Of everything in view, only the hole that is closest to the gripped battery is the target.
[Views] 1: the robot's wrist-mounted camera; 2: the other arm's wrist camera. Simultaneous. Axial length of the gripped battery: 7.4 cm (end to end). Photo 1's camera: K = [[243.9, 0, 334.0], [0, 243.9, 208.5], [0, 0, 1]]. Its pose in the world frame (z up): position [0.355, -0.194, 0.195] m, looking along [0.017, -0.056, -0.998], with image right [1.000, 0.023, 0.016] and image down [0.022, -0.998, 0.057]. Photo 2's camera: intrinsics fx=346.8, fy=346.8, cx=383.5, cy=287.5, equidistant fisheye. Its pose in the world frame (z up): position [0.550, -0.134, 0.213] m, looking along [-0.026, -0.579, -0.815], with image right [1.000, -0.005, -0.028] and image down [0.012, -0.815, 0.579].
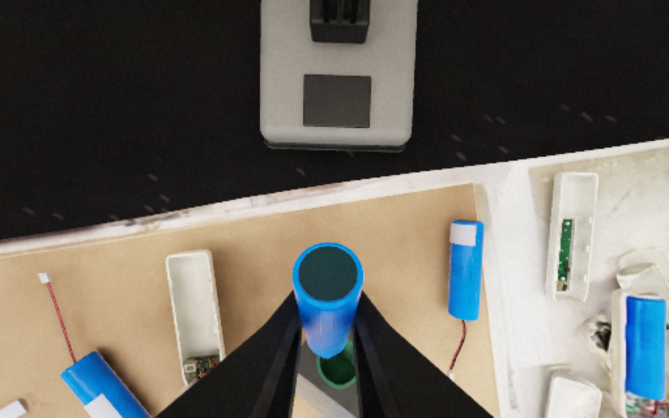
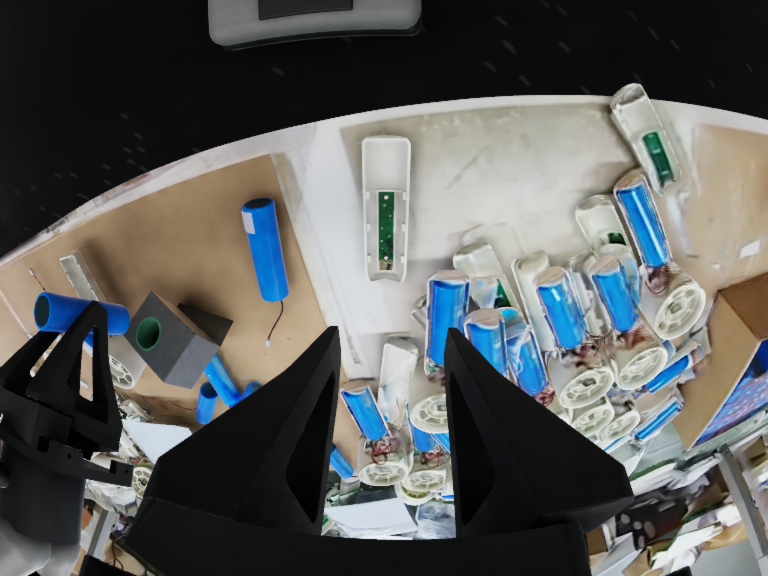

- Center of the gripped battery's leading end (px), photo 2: x=120, y=320
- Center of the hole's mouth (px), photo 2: x=148, y=333
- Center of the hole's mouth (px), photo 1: x=339, y=361
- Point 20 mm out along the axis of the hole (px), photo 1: x=341, y=345
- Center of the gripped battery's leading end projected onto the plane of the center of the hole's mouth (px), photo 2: x=141, y=330
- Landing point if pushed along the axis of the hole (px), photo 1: x=326, y=356
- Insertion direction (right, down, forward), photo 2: [0.02, 0.36, 0.93]
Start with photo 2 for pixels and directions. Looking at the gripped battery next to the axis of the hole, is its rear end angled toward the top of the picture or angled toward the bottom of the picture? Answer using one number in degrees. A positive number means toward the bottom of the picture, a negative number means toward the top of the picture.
13
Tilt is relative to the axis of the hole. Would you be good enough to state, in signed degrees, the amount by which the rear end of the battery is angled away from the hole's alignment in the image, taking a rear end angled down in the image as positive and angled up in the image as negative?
+13°
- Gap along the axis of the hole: 26.7 mm
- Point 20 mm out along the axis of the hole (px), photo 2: x=132, y=326
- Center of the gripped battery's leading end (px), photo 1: x=327, y=334
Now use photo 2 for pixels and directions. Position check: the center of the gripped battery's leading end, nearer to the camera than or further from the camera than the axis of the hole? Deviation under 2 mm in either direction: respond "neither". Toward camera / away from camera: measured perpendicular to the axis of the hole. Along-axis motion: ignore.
Further
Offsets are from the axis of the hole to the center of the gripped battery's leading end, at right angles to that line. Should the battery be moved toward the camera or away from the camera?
toward the camera
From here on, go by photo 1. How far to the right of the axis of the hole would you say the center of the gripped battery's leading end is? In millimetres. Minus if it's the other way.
-7.7
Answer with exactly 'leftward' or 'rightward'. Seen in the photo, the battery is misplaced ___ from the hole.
leftward
